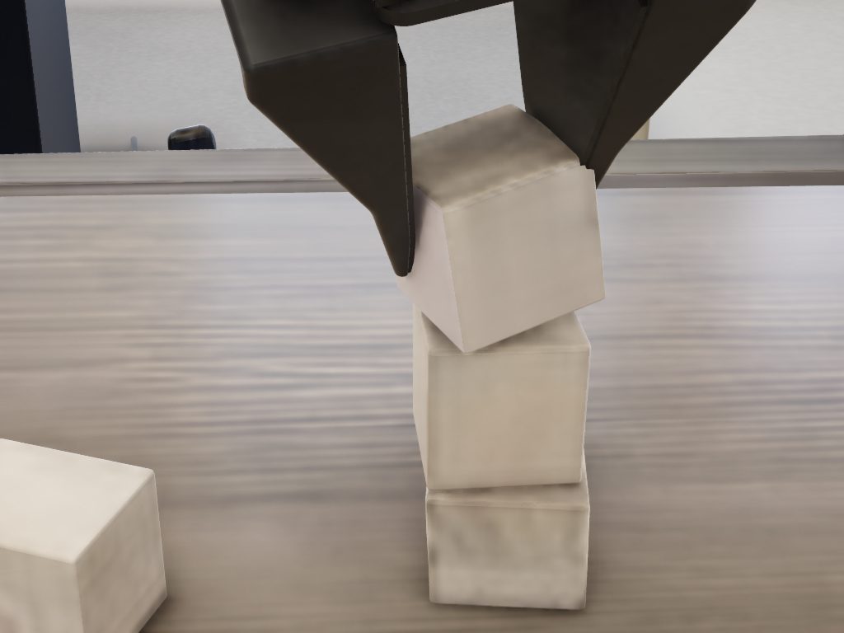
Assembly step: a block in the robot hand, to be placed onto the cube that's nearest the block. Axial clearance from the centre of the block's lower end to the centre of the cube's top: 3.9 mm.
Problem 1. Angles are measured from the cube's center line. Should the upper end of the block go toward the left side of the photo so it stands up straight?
No

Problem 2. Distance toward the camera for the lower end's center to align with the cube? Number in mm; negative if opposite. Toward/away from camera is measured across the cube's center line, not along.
-0.5

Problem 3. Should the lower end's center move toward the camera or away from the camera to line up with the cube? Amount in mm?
away, 0.5 mm

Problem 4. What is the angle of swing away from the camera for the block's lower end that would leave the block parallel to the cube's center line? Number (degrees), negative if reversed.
-5

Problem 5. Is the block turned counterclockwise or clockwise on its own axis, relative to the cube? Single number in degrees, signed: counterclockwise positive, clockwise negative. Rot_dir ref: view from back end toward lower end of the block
20

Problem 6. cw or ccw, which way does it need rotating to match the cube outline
cw

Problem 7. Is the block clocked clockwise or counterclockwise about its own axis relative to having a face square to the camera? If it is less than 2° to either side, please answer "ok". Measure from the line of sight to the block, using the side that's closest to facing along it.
counterclockwise
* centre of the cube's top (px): (498, 310)
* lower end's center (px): (499, 292)
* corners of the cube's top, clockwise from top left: (412, 278), (563, 273), (593, 345), (427, 351)
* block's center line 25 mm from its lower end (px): (482, 170)
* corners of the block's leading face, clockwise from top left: (394, 286), (530, 236), (610, 299), (464, 355)
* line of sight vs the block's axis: 59°
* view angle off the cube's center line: 63°
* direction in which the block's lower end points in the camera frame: [0.14, 0.84, 0.52]
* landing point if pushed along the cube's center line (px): (498, 311)
